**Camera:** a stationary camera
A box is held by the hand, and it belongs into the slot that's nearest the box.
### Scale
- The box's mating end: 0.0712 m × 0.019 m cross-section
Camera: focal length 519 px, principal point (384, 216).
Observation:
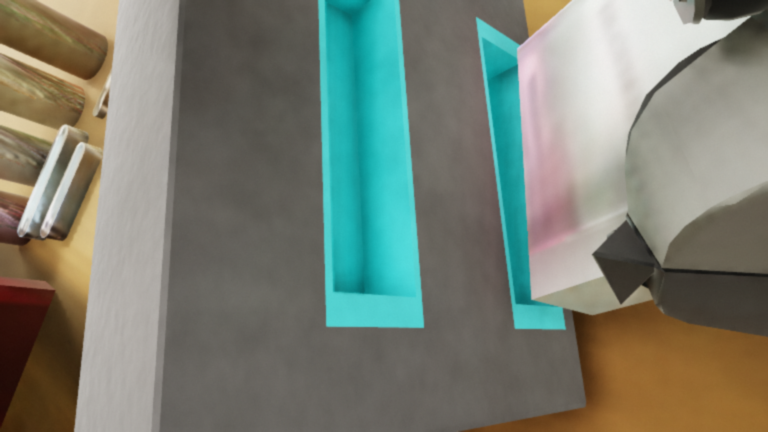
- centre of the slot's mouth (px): (519, 168)
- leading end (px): (551, 170)
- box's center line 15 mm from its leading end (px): (600, 144)
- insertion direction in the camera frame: [-0.67, 0.24, 0.70]
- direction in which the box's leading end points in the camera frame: [-0.49, 0.34, 0.80]
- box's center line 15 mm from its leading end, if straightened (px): (609, 151)
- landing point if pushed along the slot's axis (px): (525, 179)

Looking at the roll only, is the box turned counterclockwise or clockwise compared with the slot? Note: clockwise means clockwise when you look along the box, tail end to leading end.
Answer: clockwise

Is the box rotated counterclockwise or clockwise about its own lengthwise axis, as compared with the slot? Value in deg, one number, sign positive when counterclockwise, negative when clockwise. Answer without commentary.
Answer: -11

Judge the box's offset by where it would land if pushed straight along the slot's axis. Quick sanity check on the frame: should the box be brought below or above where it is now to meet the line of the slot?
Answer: Above

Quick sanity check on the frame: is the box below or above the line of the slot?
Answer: Below

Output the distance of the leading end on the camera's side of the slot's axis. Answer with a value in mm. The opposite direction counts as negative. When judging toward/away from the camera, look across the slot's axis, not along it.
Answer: -1

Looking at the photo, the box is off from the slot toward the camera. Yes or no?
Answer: No

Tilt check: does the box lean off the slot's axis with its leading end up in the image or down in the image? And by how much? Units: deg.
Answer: down, 9°

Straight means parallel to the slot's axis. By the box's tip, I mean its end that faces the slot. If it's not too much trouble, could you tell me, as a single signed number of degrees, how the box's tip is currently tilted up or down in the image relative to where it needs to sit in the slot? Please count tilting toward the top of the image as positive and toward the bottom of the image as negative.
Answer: -9°

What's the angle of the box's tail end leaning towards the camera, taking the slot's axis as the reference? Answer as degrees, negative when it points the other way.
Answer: 10

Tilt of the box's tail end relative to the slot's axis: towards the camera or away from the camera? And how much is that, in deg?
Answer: towards, 10°
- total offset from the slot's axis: 4 mm
